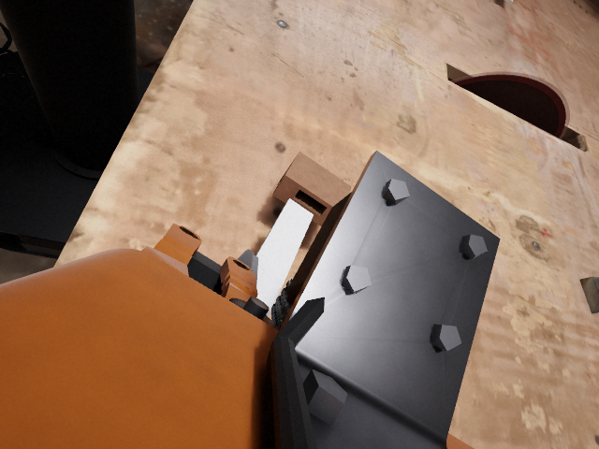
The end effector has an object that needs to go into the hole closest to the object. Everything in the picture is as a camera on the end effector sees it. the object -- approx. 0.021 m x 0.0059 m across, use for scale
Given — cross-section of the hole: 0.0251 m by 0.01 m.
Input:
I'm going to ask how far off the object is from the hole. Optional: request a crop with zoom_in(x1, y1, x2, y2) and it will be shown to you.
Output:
zoom_in(260, 140, 400, 280)
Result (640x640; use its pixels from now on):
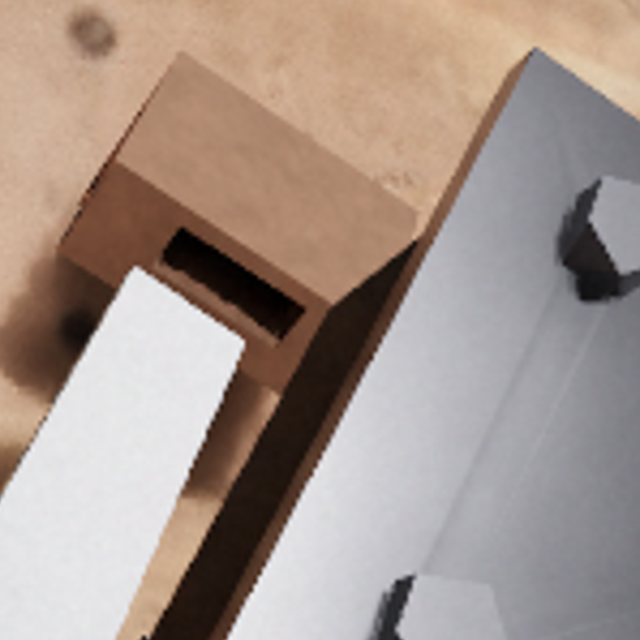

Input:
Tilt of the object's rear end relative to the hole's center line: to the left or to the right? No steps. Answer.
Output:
Left

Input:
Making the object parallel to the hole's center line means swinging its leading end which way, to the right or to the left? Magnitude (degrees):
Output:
Left, 2°

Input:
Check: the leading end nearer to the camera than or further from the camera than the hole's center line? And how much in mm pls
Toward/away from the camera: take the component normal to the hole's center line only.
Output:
Nearer, 2 mm

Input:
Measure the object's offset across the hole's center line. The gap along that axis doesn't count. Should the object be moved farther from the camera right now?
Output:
Yes

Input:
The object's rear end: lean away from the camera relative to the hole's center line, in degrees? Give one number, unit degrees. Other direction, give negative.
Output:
3

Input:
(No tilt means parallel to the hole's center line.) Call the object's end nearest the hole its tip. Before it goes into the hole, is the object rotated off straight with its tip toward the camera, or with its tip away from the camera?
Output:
It's rotated with its tip toward the camera.
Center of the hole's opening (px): (229,288)
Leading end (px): (181,316)
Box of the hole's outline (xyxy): [151, 225, 307, 348]
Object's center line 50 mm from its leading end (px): (75,524)
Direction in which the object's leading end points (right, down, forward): [0.28, -0.59, 0.76]
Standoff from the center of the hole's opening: 16 mm
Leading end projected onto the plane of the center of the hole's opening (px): (202,267)
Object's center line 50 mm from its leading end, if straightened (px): (92,514)
